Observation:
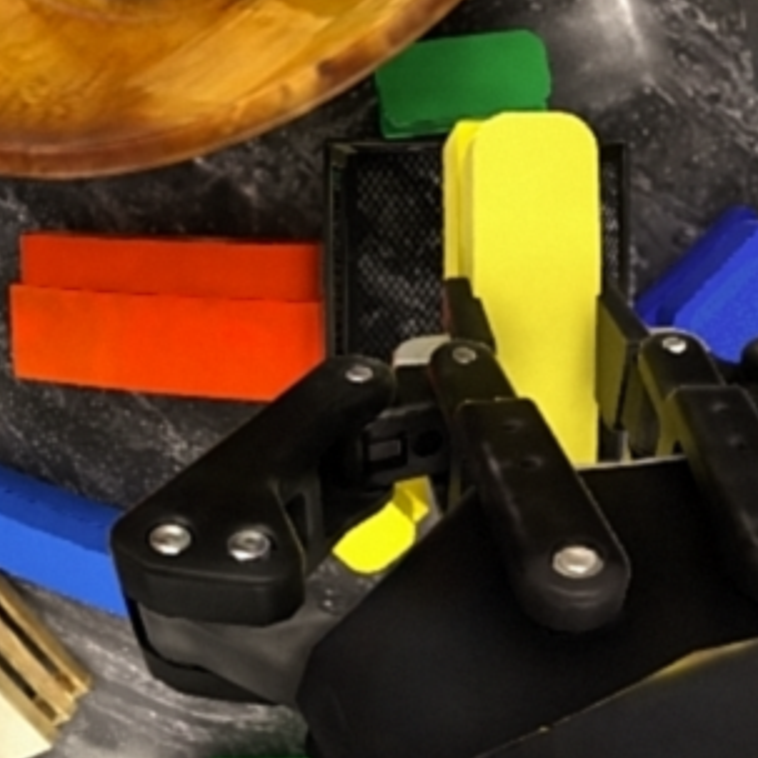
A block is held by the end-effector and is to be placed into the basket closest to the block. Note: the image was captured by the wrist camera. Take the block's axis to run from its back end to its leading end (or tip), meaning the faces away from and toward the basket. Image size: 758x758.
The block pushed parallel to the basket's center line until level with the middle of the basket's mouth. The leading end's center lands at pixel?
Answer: (491, 295)
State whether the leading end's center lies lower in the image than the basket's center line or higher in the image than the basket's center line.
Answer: higher
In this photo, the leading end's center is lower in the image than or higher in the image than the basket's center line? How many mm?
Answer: higher, 4.6 mm
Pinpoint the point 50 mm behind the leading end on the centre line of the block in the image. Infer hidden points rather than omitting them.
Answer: (531, 318)
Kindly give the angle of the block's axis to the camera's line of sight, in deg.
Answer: 9.9°
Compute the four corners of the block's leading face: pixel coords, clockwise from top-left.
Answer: (443, 143), (547, 143), (547, 454), (443, 459)
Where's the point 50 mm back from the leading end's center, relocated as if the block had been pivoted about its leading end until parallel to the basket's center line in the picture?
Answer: (523, 334)
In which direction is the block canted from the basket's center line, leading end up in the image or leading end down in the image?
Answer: down
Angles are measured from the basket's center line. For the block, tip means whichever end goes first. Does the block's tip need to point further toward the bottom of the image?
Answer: No
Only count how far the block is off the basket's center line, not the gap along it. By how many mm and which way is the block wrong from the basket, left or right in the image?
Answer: 3.7 mm right
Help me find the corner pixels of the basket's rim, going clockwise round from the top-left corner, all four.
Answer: (329, 143), (623, 141), (616, 458), (333, 466)
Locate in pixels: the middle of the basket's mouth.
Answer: (479, 309)
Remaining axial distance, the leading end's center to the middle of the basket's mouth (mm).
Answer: Can't tell exactly from nearly end-on: about 0 to 21 mm. A look from the side would settle it.
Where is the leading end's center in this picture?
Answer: (497, 302)
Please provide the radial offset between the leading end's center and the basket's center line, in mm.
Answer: 5.9 mm
